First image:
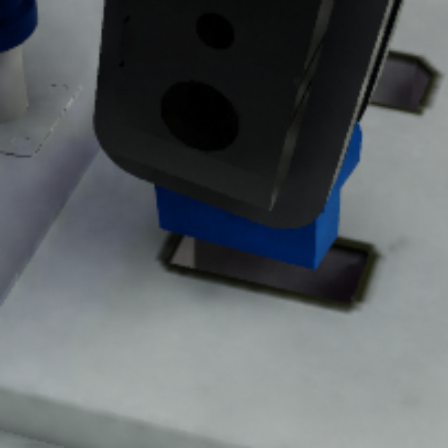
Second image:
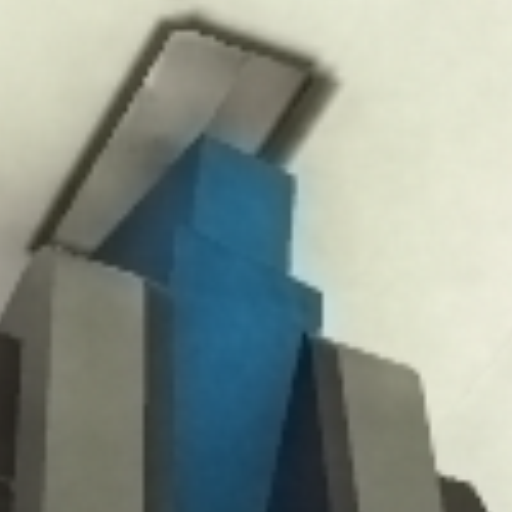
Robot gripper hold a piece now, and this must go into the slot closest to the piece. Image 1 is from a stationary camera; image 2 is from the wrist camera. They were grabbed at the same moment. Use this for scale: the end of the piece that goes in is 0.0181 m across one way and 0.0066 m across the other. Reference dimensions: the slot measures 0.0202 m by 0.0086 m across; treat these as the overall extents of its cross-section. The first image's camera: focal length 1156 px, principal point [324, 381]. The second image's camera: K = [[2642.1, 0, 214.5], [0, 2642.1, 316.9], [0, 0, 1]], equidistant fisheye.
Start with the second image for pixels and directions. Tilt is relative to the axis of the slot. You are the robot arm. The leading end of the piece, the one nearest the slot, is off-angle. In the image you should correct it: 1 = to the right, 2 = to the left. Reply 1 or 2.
2
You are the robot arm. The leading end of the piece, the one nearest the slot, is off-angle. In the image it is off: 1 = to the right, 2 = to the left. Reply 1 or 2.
1
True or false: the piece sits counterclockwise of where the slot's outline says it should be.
False.
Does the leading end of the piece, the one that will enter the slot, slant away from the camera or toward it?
toward
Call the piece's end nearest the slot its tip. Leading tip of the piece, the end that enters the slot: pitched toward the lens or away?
Toward the lens
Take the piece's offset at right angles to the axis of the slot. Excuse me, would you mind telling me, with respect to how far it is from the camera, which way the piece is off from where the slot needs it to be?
Too far from the camera
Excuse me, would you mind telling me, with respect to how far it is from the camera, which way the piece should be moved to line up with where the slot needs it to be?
Nearer the camera
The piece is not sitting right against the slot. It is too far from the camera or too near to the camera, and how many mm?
Too far from the camera, by 2.2 mm.
